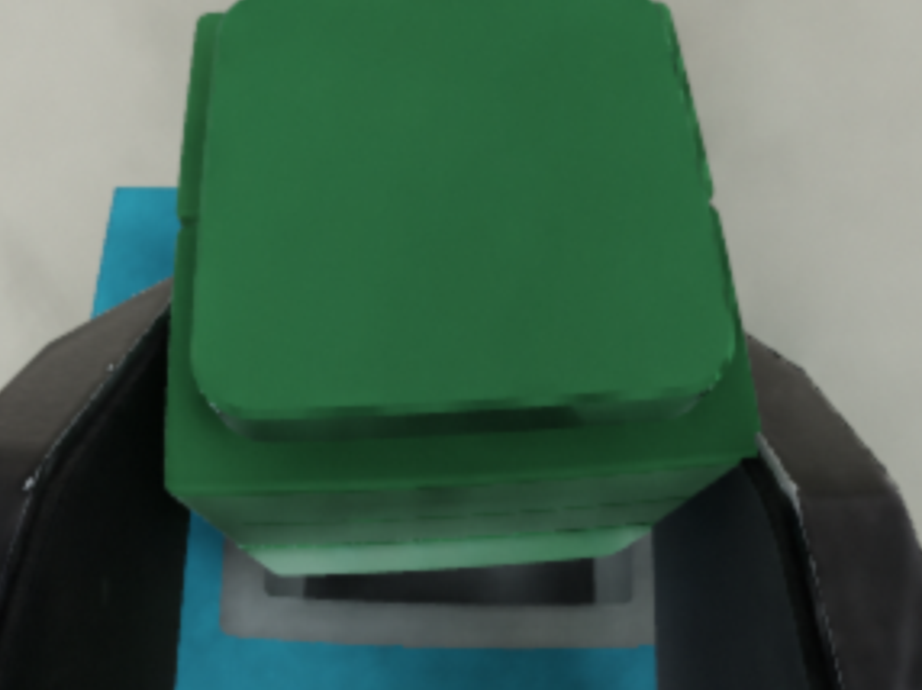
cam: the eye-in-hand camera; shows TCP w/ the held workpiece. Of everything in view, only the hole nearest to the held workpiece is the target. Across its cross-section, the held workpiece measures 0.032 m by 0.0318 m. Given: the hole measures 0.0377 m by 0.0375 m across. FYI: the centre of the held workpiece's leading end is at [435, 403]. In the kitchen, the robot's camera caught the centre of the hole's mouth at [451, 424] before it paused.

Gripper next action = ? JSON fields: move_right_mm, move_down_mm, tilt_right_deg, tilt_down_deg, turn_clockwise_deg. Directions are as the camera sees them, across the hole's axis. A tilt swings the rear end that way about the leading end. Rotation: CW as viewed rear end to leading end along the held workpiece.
{"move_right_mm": 1.5, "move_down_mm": 0.1, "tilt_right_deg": -2, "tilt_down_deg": 2, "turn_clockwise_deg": 5}
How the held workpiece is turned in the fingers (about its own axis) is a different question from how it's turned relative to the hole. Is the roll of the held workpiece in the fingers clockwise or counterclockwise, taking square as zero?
Counterclockwise
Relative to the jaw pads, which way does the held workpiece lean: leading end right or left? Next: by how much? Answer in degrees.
1 degree left
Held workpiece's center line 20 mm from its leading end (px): [441, 327]
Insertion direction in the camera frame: [-0.02, 0.38, 0.92]
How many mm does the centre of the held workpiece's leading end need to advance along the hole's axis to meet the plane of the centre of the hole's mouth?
Can't tell exactly from nearly end-on: roughly 0 to 10 mm. A side view would help.
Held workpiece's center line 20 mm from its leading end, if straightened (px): [431, 336]
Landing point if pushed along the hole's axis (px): [437, 423]
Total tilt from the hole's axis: 3 degrees
